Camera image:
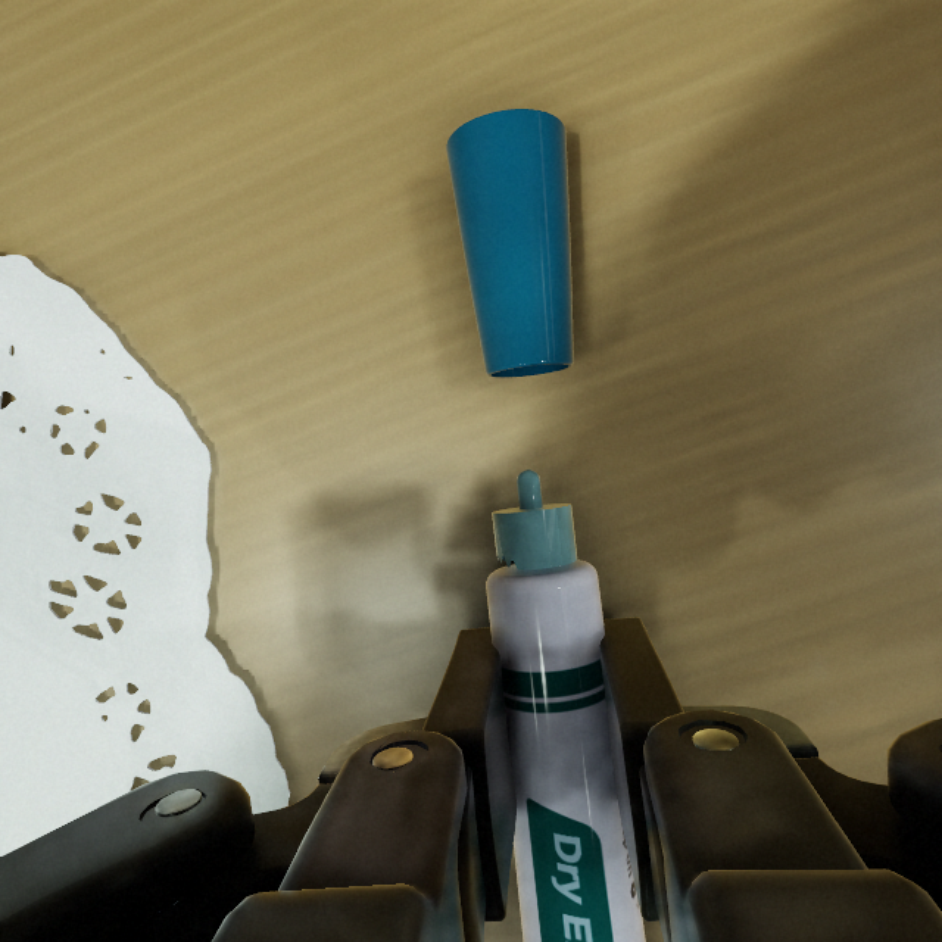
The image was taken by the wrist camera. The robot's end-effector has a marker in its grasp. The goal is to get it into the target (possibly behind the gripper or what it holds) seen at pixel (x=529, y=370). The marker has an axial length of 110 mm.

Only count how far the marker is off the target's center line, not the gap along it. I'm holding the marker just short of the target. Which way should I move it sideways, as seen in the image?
Right.
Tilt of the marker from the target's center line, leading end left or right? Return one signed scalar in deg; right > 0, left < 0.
-0.7
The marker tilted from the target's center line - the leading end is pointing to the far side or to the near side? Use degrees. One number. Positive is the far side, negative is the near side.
1.1
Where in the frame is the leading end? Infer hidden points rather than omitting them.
(526, 469)
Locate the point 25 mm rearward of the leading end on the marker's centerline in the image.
(546, 638)
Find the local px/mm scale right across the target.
6.7
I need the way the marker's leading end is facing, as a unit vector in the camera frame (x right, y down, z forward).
[-0.12, -0.99, 0.00]
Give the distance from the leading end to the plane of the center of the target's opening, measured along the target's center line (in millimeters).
15
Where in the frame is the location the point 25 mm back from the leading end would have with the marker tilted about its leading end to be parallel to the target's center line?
(544, 637)
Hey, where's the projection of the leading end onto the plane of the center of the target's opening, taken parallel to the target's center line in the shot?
(516, 370)
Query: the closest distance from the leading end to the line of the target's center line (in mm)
3
